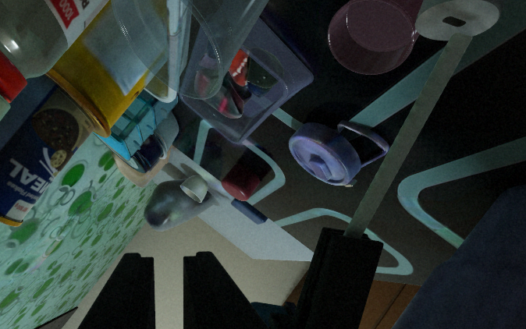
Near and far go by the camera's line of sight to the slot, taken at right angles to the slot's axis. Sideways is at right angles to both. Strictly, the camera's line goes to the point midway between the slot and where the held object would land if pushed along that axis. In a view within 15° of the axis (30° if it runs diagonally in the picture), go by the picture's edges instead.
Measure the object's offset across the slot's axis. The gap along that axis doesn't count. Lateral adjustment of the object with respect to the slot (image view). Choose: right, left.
Left
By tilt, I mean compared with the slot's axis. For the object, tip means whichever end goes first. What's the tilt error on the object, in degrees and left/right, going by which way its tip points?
7° right
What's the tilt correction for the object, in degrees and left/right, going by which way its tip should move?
7° left
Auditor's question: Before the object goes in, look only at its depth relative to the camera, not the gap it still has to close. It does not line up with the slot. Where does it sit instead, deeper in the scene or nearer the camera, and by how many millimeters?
Nearer the camera, 1 mm
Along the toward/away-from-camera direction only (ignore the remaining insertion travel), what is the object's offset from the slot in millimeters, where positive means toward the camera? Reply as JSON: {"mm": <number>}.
{"mm": 1}
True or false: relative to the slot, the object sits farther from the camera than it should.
False
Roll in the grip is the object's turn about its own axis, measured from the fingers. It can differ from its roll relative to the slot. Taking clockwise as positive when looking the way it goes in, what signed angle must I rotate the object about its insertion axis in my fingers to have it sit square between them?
10°
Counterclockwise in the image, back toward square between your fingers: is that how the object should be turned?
No
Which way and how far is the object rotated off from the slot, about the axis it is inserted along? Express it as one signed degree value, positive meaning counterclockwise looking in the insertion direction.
+10°
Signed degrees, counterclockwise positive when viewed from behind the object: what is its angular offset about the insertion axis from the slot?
+10
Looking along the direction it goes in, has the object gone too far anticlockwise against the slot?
Yes
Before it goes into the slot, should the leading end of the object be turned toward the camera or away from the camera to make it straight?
away
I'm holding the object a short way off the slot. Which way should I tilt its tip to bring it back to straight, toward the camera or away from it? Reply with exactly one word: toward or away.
away
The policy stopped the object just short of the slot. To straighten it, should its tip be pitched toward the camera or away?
Its tip should be pitched away from the camera.
